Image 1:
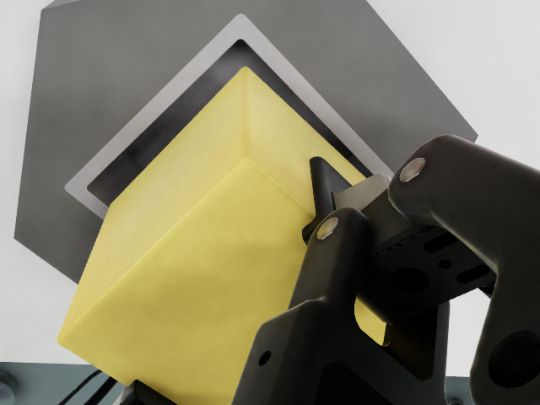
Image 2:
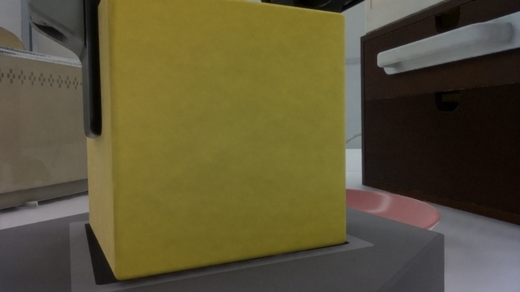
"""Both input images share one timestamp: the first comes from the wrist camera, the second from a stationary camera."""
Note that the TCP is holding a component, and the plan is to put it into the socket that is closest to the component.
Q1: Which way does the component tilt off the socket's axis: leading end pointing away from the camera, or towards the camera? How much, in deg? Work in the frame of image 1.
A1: Away, 1°
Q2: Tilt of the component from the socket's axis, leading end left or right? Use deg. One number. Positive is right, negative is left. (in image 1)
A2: 0
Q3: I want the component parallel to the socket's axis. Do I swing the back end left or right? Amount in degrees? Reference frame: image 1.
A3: 0°
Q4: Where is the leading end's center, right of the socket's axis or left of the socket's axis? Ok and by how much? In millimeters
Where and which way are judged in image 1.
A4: Right, 3 mm
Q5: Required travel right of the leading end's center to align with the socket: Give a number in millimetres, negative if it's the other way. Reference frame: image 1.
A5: -3
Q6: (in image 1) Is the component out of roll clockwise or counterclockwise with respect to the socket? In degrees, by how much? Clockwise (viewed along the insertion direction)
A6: Counterclockwise, 2°
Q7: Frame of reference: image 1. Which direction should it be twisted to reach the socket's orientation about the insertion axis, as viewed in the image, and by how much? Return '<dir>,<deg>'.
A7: clockwise,2
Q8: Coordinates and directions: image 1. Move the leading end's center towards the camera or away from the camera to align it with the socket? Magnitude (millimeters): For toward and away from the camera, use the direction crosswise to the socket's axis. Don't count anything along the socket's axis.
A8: Towards, 3 mm
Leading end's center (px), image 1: (248, 200)
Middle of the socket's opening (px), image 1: (238, 189)
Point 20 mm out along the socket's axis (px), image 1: (237, 223)
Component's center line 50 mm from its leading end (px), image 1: (249, 302)
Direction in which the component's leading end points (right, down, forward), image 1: [-0.04, -0.48, 0.88]
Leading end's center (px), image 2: (205, 233)
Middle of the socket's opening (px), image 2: (201, 232)
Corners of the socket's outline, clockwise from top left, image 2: (84, 223), (255, 205), (351, 243), (96, 285)
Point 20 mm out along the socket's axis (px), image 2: (199, 168)
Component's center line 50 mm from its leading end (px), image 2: (202, 66)
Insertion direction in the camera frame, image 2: [0.02, 1.00, 0.05]
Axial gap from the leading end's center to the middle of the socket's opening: 1 mm
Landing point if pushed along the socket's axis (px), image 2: (205, 235)
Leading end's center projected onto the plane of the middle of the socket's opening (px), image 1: (248, 199)
